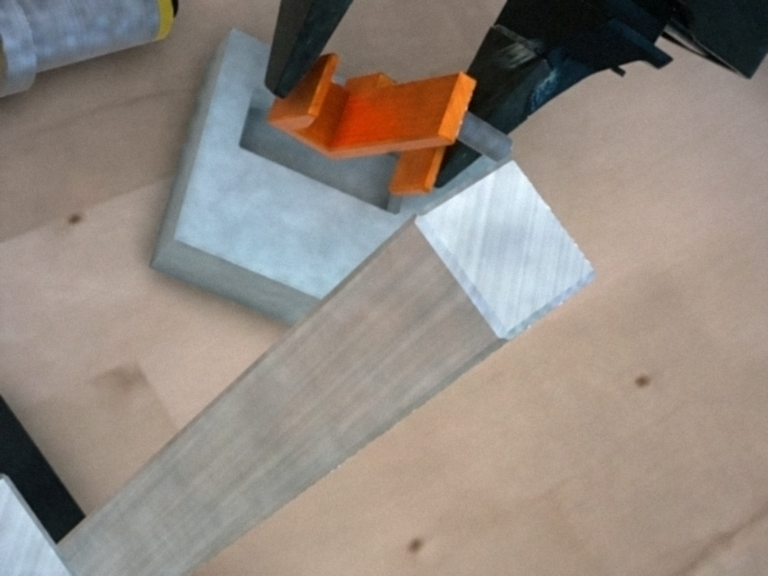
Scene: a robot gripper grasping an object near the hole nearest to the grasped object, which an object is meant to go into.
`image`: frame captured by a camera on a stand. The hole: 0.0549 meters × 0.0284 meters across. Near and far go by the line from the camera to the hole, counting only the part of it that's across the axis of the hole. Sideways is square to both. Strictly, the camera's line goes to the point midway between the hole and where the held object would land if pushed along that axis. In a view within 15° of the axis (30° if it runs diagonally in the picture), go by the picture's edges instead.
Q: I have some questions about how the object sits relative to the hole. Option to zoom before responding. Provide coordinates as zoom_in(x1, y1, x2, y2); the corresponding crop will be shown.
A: zoom_in(140, 0, 510, 370)
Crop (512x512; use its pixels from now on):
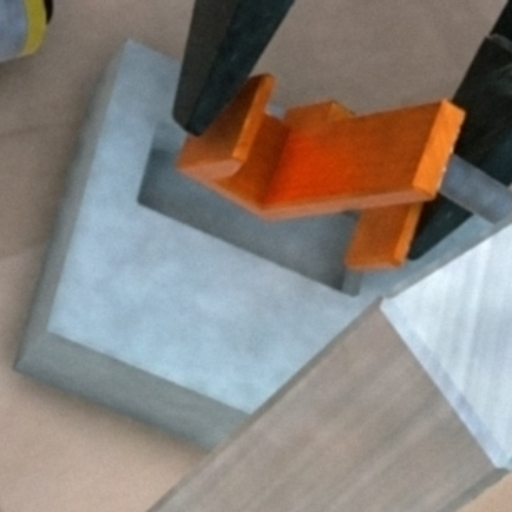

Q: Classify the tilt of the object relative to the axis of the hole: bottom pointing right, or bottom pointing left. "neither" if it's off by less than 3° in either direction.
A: left

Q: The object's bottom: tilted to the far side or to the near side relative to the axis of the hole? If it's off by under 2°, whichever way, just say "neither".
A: far side

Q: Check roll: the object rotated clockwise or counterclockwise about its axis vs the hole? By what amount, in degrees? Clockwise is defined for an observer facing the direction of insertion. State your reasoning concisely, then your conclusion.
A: Across its bottom, its midline runs from (266, 222) to (305, 119)
Matched to the hole, that would run from (266, 222) to (306, 119)
So it's rolled about 1° counterclockwise
So: counterclockwise, 1°

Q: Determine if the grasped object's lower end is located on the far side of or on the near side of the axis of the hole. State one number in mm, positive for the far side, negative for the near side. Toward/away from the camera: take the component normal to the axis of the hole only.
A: 0.5

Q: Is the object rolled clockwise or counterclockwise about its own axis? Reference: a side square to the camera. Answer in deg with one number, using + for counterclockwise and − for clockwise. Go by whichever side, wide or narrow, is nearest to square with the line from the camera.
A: -34

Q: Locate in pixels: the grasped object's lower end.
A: (286, 170)

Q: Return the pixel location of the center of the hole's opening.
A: (260, 200)

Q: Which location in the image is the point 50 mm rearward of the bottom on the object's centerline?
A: (422, 149)

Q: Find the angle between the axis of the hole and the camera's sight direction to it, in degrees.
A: 39°

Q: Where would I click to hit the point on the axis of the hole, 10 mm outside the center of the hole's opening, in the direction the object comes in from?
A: (280, 179)

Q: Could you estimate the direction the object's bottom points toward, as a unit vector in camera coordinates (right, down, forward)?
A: [-0.56, 0.01, 0.83]

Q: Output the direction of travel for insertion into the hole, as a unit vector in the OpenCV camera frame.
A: [-0.45, 0.40, 0.80]

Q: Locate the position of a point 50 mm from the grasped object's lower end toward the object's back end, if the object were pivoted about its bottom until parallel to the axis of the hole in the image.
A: (394, 53)

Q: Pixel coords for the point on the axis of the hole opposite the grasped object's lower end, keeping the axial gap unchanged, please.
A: (286, 172)

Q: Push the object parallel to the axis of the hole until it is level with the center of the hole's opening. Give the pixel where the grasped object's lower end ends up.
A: (260, 198)

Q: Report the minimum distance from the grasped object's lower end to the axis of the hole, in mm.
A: 0.5 mm

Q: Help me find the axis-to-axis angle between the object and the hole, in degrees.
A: 23°
